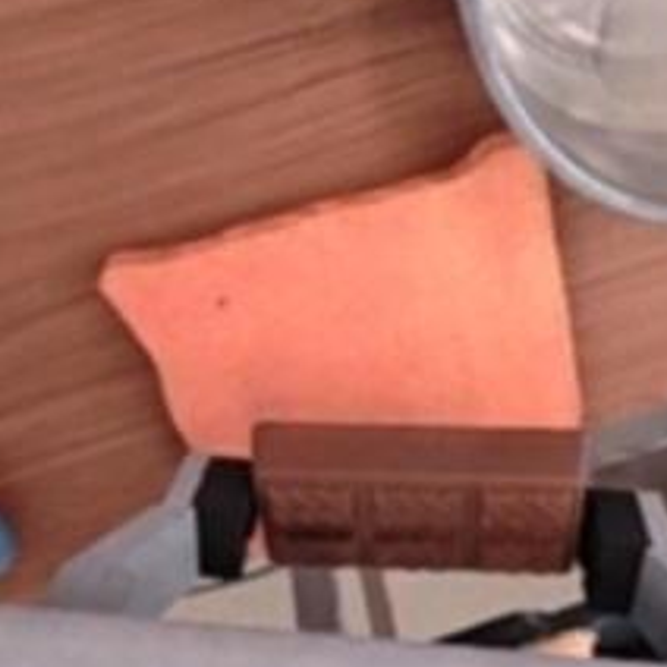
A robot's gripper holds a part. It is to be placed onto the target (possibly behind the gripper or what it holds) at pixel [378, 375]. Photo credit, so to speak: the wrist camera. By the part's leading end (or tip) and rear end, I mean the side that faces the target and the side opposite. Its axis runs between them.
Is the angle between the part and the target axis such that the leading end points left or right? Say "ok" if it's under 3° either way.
Right
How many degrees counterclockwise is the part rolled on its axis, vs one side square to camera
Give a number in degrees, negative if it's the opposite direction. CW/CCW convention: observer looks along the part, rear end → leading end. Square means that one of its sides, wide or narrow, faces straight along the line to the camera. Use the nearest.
+3
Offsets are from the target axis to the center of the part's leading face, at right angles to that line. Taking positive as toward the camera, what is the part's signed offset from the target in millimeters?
+1.8 mm
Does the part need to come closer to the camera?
No.
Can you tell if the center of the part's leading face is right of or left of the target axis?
Right
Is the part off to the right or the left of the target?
It's off to the right.
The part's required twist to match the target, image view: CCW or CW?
CCW
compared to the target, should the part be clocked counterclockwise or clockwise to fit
counterclockwise
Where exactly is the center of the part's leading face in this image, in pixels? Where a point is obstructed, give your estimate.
(419, 484)
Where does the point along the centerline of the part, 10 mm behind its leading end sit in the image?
(417, 523)
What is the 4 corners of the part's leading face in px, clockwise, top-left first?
(250, 420), (590, 428), (574, 543), (269, 533)
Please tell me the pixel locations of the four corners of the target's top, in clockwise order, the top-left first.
(89, 274), (542, 132), (586, 448), (249, 567)
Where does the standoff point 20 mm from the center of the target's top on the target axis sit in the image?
(395, 429)
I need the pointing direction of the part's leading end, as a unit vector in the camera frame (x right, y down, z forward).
[0.06, -0.50, 0.86]
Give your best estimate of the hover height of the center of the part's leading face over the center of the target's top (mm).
38.8 mm
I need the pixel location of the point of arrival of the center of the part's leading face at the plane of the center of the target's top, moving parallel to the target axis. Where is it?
(382, 368)
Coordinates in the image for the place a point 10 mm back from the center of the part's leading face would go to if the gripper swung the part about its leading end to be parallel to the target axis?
(431, 522)
